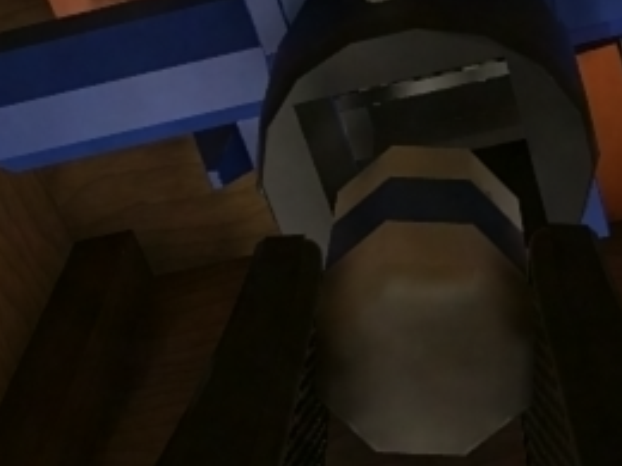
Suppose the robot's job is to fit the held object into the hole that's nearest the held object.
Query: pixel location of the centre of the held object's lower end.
(426, 220)

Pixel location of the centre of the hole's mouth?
(426, 175)

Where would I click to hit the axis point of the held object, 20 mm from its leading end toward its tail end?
(425, 314)

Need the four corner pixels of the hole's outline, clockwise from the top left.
(291, 103), (505, 55), (554, 242), (356, 284)

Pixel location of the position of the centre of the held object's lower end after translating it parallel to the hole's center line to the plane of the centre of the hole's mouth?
(426, 178)

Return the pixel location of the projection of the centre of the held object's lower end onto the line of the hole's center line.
(427, 217)

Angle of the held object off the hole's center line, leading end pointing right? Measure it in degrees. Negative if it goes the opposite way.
0.4

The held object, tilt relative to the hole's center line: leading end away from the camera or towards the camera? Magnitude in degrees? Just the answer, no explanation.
away, 8.1 degrees

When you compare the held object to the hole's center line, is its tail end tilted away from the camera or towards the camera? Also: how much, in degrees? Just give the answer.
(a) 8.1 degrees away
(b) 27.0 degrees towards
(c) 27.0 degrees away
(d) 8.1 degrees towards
d
